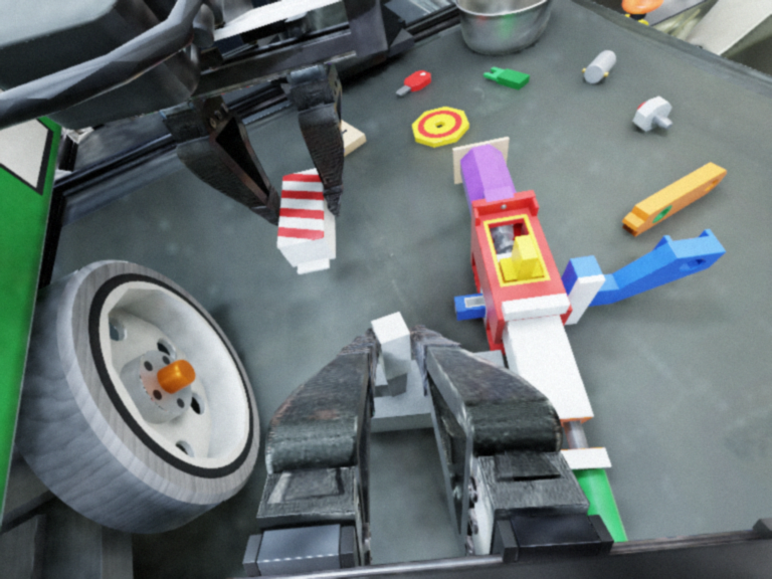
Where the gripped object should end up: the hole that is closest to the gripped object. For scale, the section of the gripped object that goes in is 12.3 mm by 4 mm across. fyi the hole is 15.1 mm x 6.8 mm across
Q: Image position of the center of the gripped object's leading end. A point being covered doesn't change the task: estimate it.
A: (398, 391)
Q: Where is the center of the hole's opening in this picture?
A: (384, 390)
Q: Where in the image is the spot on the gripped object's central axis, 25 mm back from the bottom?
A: (395, 371)
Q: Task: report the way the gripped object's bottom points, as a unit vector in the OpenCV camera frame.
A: [0.08, 0.64, 0.77]
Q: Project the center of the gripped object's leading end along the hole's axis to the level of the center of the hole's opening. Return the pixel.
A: (398, 392)
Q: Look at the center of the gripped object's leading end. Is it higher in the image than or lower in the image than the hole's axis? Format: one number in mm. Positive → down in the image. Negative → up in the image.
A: 1.6
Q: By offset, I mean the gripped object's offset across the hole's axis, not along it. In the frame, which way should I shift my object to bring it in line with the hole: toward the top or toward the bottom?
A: top
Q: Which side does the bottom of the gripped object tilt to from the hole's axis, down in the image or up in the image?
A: down
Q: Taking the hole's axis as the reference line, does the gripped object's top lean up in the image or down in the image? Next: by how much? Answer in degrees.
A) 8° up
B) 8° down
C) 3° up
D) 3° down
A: A
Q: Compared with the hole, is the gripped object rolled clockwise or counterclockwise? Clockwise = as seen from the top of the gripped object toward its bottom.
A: counterclockwise
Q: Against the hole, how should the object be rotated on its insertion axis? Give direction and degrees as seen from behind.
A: Clockwise 18°
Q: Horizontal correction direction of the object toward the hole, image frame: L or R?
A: L
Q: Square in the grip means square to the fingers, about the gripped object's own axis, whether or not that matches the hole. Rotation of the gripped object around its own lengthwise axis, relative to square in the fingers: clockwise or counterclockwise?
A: counterclockwise
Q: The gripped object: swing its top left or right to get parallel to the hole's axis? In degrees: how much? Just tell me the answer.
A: left, 7°
